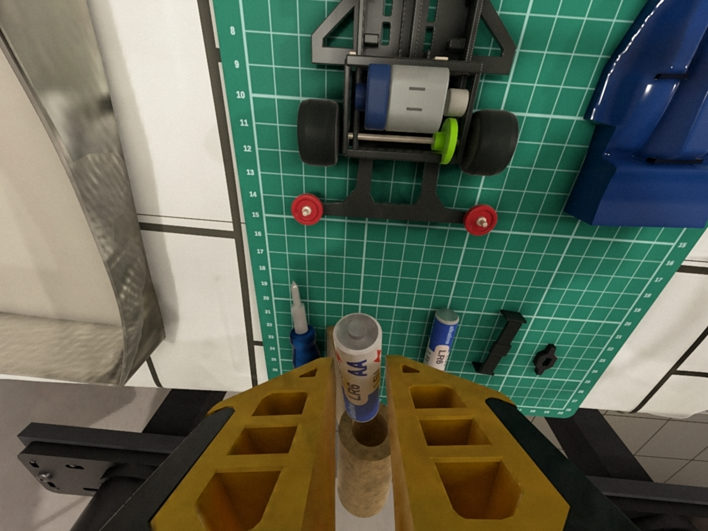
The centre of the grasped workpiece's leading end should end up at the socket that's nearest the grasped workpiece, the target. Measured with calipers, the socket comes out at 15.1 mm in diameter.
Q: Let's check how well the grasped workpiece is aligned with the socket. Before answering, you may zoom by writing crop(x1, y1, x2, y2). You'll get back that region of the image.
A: crop(210, 290, 400, 480)
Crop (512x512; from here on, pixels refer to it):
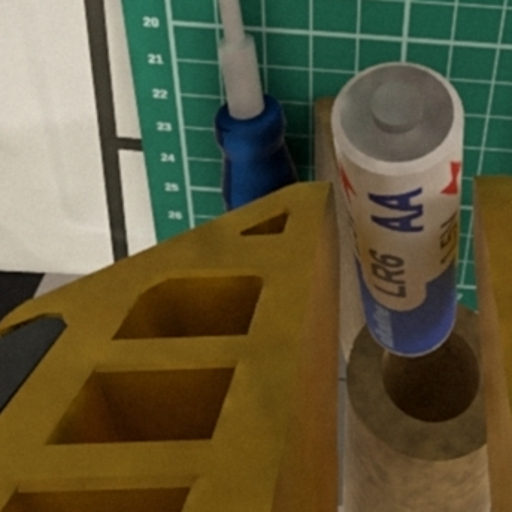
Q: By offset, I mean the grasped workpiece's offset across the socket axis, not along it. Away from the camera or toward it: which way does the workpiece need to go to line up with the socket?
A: away
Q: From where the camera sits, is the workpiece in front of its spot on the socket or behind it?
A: in front
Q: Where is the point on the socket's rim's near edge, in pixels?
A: [425, 422]
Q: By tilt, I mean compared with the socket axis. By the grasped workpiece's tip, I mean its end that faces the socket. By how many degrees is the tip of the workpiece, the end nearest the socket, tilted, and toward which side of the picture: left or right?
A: 3° to the right
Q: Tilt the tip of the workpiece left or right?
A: Left
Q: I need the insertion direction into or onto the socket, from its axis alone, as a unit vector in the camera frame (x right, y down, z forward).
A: [-0.04, 0.87, 0.49]
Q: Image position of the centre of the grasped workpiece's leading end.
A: [410, 309]
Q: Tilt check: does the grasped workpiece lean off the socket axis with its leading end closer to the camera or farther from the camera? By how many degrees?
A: 14° farther
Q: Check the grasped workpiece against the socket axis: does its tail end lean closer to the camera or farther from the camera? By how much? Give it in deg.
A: 14° closer
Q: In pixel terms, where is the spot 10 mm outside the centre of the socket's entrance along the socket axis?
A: [435, 330]
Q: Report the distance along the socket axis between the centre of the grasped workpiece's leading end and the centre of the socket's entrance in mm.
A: 16.2 mm
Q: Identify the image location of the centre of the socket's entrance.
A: [430, 370]
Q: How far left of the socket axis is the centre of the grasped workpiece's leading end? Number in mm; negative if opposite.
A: +3.8
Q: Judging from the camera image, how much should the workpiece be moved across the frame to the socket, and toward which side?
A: 3.8 mm toward the right
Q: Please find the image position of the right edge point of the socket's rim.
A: [480, 378]
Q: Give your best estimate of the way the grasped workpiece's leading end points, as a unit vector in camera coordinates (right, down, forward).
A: [0.05, 0.73, 0.68]
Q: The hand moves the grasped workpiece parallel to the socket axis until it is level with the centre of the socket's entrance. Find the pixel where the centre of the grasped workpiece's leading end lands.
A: [404, 376]
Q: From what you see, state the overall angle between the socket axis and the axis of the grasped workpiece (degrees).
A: 15
